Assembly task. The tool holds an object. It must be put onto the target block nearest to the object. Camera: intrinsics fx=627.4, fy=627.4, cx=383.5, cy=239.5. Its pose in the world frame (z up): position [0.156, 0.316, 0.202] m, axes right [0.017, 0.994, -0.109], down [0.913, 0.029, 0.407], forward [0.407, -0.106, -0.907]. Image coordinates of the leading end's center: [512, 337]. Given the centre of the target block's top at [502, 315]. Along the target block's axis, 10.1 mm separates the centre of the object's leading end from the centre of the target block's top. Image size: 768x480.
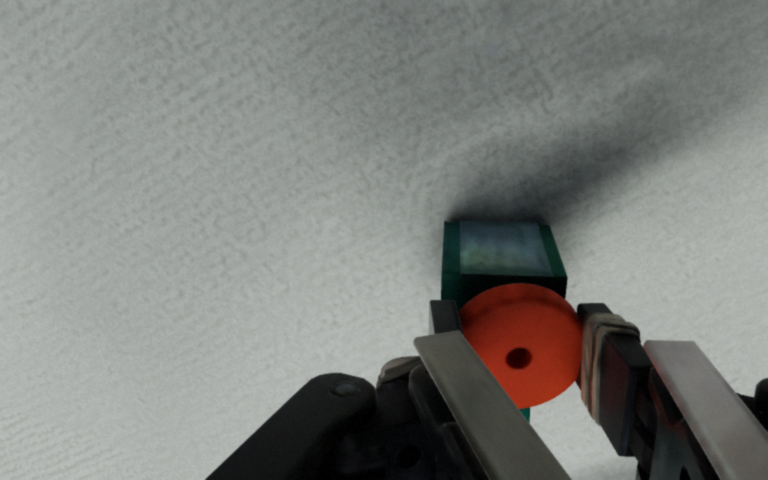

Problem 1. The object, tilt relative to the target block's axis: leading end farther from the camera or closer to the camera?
closer

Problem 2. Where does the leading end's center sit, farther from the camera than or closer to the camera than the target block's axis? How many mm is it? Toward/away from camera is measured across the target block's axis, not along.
1.4 mm farther

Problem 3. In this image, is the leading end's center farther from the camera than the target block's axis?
yes

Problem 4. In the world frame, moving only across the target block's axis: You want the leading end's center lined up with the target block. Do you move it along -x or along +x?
-x

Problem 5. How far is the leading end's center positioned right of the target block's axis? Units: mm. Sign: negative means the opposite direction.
+2.0

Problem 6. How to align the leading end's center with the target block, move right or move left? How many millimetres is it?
2.0 mm left

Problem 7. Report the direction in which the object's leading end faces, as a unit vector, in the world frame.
[-0.05, -0.12, -0.99]

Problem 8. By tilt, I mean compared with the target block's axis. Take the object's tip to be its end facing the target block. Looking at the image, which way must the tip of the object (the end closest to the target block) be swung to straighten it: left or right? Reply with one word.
right

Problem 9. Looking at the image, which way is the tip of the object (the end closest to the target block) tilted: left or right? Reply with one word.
left

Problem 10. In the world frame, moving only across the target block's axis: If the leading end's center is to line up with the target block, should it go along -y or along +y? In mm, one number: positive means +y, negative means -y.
-2.2

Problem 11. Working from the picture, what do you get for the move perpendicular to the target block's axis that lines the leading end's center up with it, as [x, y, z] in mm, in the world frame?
[-1.0, -2.2, 0.0]

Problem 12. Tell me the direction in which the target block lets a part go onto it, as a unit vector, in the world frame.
[0.00, 0.00, -1.00]

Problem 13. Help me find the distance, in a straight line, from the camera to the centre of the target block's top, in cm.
18.5 cm

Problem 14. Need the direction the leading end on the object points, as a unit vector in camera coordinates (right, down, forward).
[-0.01, -0.46, 0.89]

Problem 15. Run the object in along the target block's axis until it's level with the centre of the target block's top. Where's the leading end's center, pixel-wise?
[509, 318]

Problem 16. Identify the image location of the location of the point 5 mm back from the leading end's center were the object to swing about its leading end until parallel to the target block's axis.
[513, 348]

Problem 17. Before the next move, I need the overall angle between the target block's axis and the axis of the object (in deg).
7.5

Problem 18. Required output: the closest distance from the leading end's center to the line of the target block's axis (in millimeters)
2.5
